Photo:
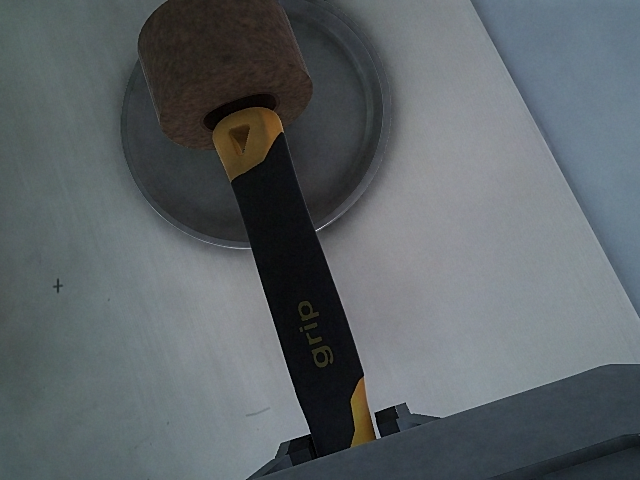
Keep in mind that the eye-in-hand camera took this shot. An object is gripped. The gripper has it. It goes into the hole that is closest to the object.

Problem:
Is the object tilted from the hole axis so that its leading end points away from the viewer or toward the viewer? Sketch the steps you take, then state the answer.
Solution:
If it were straight, the object would be seen about 62° from end-on
It's seen about 56° from end-on
Its back end leans 62 - 56 = 6° toward the viewer, so its leading end points away from the viewer
So: Away
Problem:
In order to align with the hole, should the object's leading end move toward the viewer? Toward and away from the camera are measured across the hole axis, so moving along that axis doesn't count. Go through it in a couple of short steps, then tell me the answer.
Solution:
Leading end at x=243, y=118, hole at x=240, y=113
Gap along the axis ≈ 6.2 mm
Pushed straight in, it lands at x=239, y=108
Its miss has a component of 4.7 px toward the viewer
Scale that way ≈ 0.95 px/mm
Offset = 4.7 / 0.95 = 4.9 mm
So: No
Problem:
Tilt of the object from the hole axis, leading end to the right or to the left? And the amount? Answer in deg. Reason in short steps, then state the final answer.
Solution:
Leading end at x=243, y=118
50 mm back along its center line: x=269, y=203
If it were straight, that would be at x=273, y=205
The difference has a component of 2.2 px to the left
At about 1.99 px/mm, that's 2.2 / 1.99 = 1.1 mm
Its back end leans asin(1.1 / 50) = 1° that way, so its leading end points to the right
So: 1 degree right
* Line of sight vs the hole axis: 62 degrees
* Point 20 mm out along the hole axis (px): x=252, y=146
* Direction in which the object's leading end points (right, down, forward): [-0.31, -0.92, 0.25]
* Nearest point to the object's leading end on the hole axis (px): x=244, y=123
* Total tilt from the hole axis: 7 degrees
